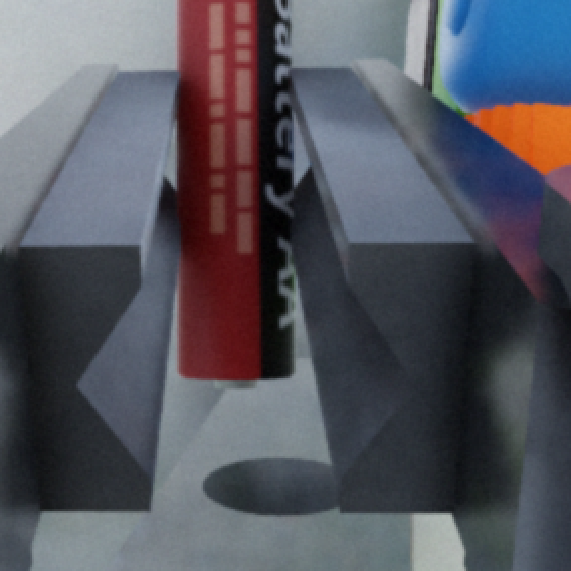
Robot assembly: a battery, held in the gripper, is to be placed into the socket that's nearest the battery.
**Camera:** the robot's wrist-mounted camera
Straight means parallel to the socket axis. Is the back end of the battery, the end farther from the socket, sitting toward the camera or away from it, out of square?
Away from it

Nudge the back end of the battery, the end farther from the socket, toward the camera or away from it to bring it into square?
Toward the camera

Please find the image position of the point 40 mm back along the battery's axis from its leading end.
x=233, y=54

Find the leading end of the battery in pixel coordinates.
x=236, y=387

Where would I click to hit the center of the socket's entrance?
x=279, y=484

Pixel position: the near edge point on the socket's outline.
x=282, y=515

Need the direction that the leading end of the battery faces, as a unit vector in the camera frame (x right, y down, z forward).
[0.00, 1.00, -0.09]

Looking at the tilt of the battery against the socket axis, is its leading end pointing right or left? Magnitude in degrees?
0°

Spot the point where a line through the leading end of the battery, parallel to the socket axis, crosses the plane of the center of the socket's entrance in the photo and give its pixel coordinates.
x=238, y=494

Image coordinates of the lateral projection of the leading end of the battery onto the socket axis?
x=278, y=379

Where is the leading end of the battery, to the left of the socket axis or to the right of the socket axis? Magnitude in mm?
Left, 5.0 mm

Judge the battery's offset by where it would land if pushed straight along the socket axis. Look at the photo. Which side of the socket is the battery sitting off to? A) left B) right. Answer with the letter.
A

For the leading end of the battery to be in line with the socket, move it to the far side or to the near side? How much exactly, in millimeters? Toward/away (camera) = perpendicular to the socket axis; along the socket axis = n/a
Far side, 3.2 mm

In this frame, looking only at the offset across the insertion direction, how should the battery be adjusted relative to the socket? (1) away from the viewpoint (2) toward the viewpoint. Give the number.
1
